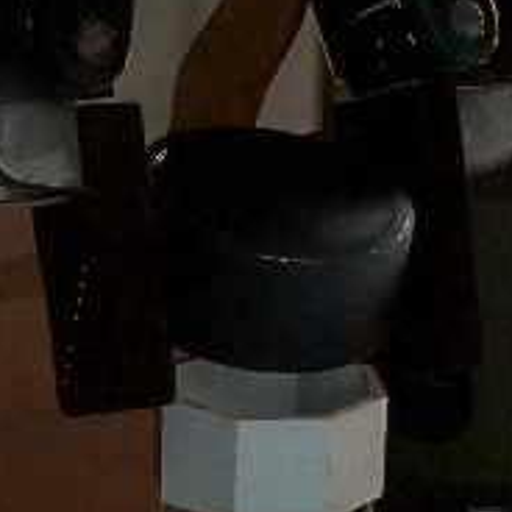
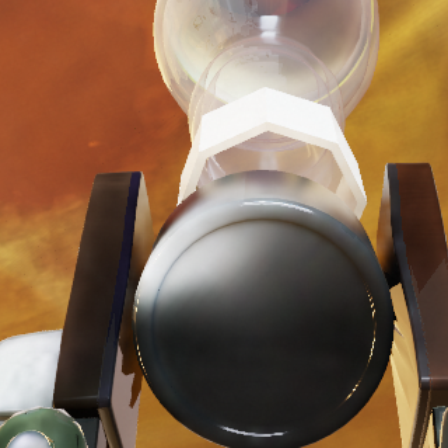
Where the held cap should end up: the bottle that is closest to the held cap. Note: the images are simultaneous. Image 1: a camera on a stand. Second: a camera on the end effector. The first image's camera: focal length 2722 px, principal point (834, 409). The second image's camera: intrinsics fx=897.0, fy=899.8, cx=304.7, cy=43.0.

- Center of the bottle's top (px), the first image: (272, 381)
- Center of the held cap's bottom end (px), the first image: (256, 305)
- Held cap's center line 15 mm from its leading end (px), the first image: (273, 203)
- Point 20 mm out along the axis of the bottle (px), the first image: (278, 230)
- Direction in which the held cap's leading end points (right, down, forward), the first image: [-0.25, 0.84, 0.48]
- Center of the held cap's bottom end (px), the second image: (262, 280)
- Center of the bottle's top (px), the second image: (271, 208)
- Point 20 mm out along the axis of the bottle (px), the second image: (274, 283)
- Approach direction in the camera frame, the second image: [-0.06, -0.34, 0.94]
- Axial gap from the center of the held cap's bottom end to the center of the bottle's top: 7.6 mm
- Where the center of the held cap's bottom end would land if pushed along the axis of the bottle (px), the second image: (262, 253)
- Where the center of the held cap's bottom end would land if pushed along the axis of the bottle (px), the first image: (254, 361)
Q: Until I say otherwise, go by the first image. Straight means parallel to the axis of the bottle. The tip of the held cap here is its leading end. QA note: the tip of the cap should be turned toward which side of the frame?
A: Right
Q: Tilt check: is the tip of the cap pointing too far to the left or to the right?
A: left
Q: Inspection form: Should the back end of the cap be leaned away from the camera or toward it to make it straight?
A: The back end should be leaned 11.8° away from the camera.
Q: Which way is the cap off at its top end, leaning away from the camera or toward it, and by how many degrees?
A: Toward the camera, 11.8°
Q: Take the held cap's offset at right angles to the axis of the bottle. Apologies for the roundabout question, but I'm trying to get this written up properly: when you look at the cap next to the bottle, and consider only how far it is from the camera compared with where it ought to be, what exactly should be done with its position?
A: Move it closer to the camera
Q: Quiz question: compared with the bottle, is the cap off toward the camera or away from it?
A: Away from it
